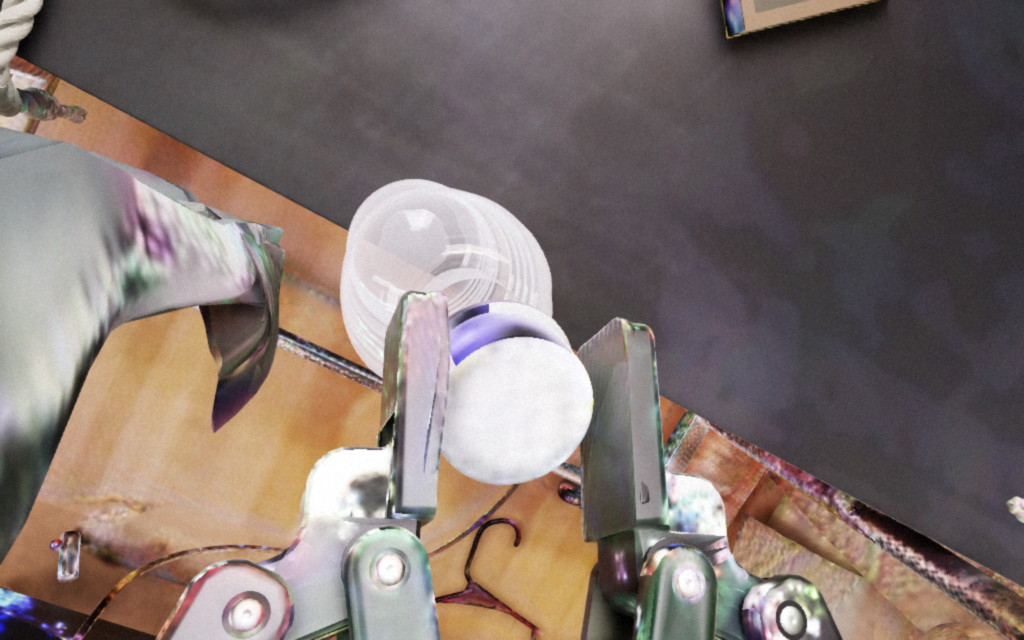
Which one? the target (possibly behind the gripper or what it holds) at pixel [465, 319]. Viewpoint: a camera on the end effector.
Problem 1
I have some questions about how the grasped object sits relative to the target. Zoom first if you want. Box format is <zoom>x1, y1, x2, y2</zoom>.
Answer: <zoom>290, 120, 650, 480</zoom>
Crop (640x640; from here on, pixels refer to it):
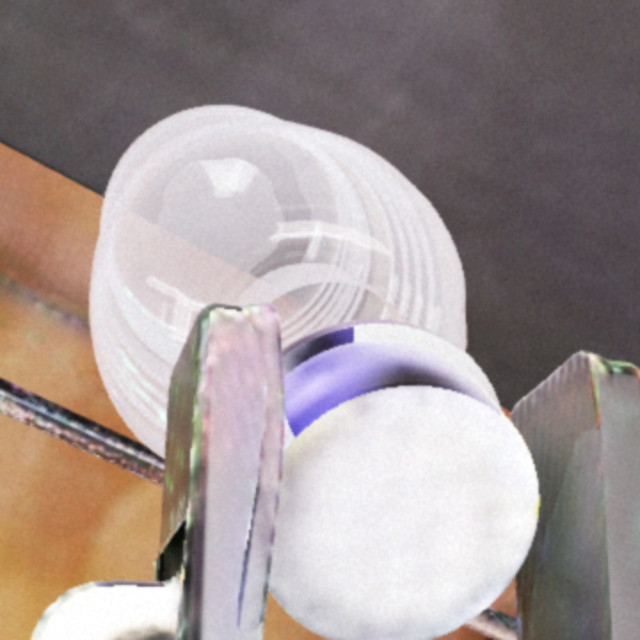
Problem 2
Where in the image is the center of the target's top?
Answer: (311, 353)
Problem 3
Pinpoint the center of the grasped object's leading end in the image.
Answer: (363, 452)
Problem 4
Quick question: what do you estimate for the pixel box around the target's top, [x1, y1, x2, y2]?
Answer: [181, 225, 436, 477]
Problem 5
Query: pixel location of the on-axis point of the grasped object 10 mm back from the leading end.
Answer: (383, 491)
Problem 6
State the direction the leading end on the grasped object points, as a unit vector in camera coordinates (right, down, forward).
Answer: [-0.23, -0.34, 0.91]
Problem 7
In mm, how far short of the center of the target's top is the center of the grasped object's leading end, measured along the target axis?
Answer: Hard to tell from nearly end-on: roughly 28 to 47 mm. A side view would help.
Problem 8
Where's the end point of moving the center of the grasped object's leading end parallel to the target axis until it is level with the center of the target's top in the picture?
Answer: (313, 375)
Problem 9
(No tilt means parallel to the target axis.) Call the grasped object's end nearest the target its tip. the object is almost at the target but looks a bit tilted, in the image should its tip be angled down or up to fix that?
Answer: its tip should be angled down.
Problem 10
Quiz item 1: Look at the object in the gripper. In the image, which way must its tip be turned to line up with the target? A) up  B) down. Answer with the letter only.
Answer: B
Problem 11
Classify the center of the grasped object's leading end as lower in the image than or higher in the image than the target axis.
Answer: lower
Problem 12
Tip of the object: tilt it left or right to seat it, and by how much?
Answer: Right by 1.6°
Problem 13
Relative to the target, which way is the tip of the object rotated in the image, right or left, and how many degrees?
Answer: Left, 1.6 degrees
